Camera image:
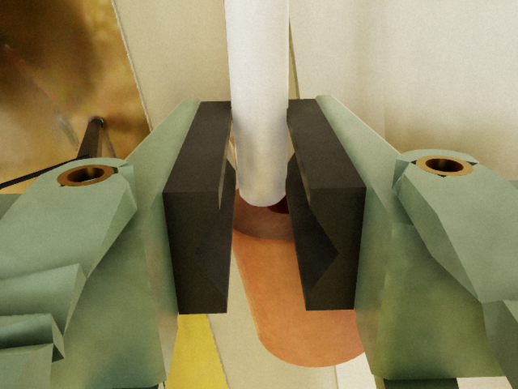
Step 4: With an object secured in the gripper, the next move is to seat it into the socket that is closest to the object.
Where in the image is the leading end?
[263, 195]
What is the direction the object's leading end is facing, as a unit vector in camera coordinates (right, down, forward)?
[0.04, 0.84, 0.54]
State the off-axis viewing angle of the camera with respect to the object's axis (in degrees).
57.1 degrees
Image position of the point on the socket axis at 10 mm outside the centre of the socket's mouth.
[289, 161]
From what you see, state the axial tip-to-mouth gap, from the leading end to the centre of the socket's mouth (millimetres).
2.0 mm
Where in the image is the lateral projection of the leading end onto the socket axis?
[295, 189]
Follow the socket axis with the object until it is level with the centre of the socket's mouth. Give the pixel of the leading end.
[264, 202]
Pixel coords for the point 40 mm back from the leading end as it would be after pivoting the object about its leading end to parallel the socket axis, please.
[226, 34]
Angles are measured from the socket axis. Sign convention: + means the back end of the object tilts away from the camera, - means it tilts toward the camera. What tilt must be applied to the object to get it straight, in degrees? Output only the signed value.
+5.4
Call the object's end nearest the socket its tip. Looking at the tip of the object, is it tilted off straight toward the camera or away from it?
Away
